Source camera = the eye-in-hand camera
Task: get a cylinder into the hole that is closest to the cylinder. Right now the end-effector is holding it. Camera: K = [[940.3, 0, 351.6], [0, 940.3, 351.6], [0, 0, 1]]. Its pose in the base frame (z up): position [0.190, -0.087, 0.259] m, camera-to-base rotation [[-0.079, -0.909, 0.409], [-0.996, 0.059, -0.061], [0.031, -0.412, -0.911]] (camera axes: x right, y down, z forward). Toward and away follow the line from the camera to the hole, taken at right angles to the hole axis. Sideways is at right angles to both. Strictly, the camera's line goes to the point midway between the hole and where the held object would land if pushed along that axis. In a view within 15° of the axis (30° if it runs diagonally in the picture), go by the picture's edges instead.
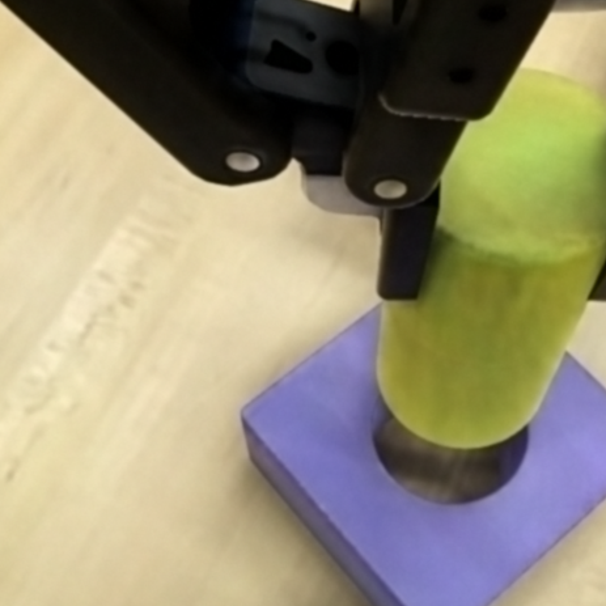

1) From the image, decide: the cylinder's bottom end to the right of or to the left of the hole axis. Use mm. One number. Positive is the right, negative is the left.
-2.1
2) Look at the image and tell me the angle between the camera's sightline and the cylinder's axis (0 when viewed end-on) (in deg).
27
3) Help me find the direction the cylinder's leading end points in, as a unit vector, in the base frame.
[-0.05, -0.01, -1.00]
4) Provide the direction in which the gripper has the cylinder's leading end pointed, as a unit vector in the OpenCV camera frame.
[-0.02, 0.46, 0.89]
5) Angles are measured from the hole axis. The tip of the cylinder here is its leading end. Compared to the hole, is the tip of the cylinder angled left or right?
Right.
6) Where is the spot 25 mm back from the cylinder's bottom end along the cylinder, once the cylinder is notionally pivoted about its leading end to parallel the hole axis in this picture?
(477, 322)
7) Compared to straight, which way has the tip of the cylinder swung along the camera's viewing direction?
Toward the camera
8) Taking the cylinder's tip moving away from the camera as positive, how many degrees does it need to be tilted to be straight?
3°
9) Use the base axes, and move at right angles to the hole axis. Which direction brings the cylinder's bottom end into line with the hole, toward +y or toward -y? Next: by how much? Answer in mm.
0.1 mm -y
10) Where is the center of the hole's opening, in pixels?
(449, 427)
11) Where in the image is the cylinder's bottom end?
(460, 370)
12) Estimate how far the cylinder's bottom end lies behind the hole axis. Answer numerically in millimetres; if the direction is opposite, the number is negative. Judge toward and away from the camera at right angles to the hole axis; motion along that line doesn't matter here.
4.1
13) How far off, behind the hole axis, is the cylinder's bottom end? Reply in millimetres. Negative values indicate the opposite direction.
4.1
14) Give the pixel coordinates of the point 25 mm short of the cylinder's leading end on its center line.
(476, 316)
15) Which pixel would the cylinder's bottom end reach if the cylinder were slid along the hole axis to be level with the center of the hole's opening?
(447, 410)
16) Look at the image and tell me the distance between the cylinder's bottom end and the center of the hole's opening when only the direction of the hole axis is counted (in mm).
25.0
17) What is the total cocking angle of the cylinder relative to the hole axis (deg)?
3
